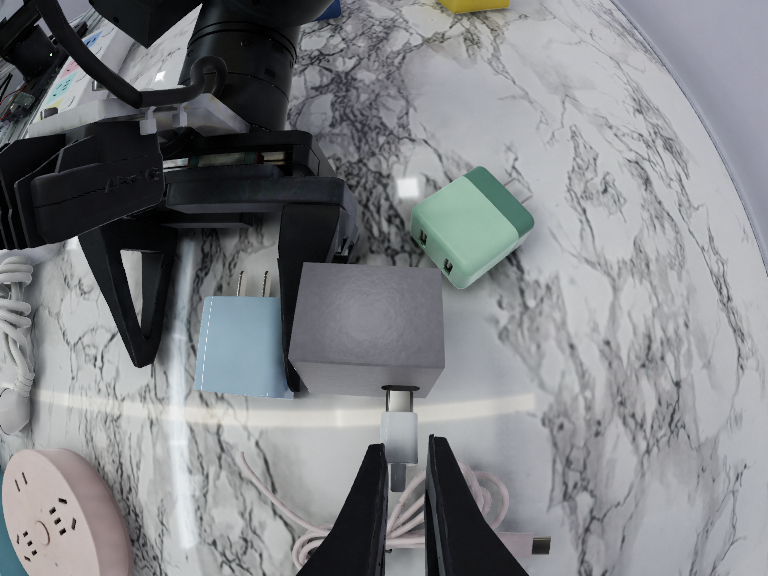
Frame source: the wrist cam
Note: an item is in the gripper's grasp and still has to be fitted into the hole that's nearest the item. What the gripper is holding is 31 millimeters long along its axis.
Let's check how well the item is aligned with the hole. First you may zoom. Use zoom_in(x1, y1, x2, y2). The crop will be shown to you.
zoom_in(310, 360, 470, 520)
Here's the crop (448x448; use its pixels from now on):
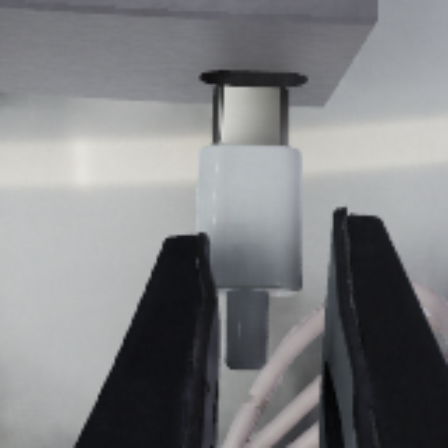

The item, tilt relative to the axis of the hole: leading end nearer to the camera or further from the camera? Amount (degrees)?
Further, 6°

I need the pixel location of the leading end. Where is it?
(251, 89)

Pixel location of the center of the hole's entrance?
(253, 79)

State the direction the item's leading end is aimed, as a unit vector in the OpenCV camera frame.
[0.03, -0.81, 0.59]

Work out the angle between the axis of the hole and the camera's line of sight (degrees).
76°

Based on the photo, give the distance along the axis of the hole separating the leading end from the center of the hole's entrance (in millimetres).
0.9 mm

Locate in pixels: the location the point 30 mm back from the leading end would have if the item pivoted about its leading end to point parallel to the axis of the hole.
(243, 364)

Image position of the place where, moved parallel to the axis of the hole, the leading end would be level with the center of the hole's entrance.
(251, 80)
